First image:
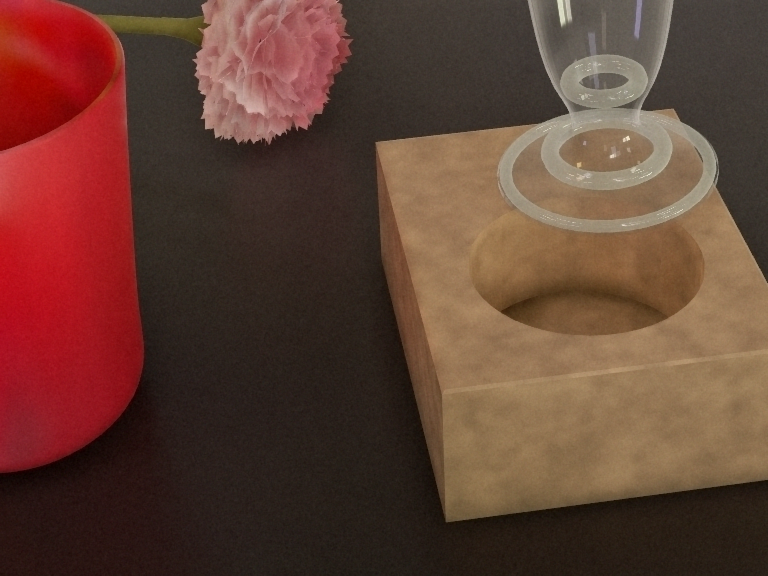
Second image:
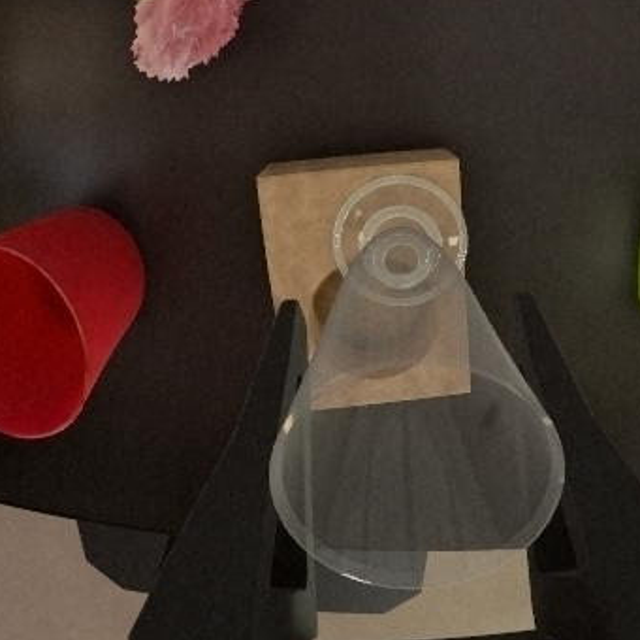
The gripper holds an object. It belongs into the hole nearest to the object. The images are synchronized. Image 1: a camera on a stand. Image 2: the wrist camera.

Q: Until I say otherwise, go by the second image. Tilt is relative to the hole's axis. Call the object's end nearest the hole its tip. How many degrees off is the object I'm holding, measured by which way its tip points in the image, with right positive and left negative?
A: 3°
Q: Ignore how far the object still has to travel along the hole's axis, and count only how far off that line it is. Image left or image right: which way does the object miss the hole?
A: Image right
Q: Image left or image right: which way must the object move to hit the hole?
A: Image left
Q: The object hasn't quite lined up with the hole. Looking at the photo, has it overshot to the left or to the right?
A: It has overshot to the right.
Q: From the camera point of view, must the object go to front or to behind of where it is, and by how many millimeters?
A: To behind, 31.2 mm
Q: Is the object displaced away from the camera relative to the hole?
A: No
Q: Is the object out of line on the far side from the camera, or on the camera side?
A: On the camera side, 31.2 mm.
